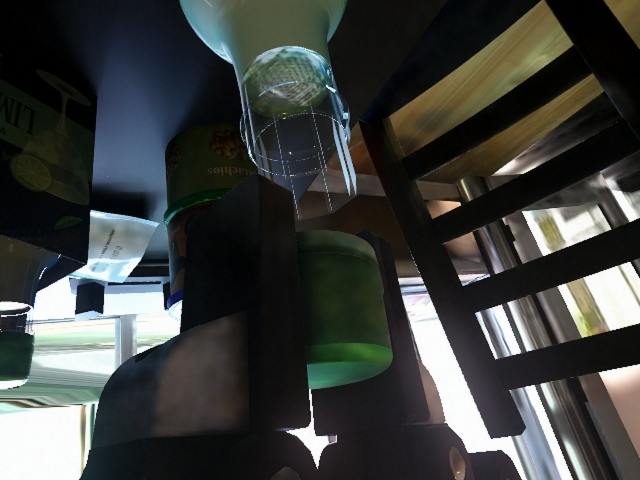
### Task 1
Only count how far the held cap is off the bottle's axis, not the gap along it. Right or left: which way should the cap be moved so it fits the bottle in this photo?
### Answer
right

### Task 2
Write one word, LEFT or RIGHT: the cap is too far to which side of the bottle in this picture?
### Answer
LEFT

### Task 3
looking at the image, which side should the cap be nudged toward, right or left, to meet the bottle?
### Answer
right

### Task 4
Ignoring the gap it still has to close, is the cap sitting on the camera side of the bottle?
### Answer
Yes

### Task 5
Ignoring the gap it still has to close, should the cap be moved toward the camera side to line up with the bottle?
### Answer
No

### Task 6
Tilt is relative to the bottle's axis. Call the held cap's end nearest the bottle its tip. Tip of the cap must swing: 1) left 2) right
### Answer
1

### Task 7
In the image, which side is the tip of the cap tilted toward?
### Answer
Right

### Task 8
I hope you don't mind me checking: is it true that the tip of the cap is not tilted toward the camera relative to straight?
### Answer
Yes

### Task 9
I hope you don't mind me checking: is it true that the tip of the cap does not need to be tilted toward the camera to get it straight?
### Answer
No

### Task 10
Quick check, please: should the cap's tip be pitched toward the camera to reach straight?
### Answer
Yes
